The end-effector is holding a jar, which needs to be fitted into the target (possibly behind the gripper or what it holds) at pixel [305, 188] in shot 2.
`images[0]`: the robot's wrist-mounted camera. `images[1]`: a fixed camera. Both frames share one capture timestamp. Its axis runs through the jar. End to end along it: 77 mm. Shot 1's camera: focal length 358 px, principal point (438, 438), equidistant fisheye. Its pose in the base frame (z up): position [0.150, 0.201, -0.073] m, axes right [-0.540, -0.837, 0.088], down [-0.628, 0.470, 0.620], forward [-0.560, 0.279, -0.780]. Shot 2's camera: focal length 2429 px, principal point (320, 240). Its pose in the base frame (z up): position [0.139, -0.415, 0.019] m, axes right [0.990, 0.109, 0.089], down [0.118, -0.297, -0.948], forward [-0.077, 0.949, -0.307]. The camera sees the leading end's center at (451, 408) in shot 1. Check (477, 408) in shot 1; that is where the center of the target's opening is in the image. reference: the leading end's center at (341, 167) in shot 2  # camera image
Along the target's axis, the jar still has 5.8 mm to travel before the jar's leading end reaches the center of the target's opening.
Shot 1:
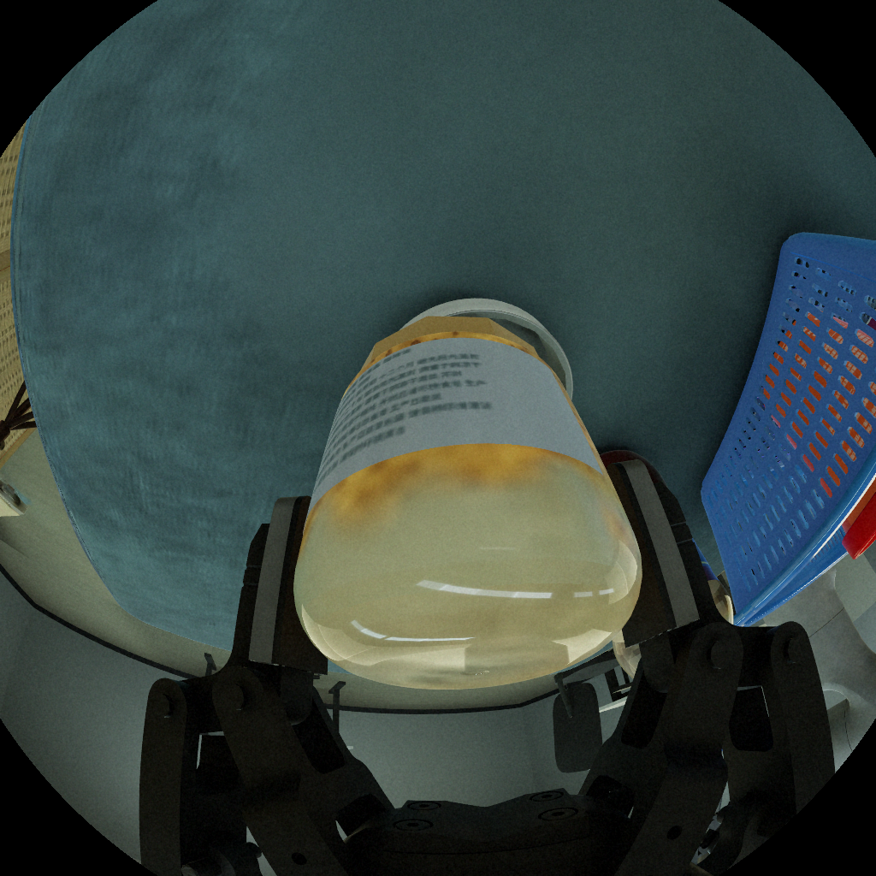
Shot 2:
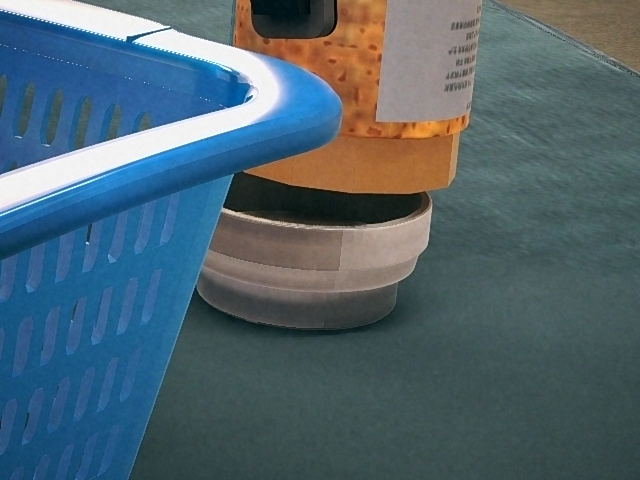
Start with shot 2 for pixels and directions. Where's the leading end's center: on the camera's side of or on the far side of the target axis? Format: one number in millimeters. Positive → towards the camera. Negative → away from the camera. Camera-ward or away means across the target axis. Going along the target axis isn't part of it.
-4.7
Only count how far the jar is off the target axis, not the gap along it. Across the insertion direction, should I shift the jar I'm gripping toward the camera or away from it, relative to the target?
I should shift it toward the camera.
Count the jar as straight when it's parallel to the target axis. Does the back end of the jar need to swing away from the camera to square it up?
No
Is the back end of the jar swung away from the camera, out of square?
Yes
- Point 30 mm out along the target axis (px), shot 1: (496, 470)
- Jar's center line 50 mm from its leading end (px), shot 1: (465, 547)
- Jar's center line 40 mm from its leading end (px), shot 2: (355, 23)
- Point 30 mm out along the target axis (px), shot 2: (314, 82)
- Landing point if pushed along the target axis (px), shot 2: (339, 187)
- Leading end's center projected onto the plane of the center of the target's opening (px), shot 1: (449, 398)
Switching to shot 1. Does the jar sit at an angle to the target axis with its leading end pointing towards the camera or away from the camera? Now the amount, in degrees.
Towards, 2 deg
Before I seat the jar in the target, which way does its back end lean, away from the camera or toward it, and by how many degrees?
Away from the camera, by 2 degrees.
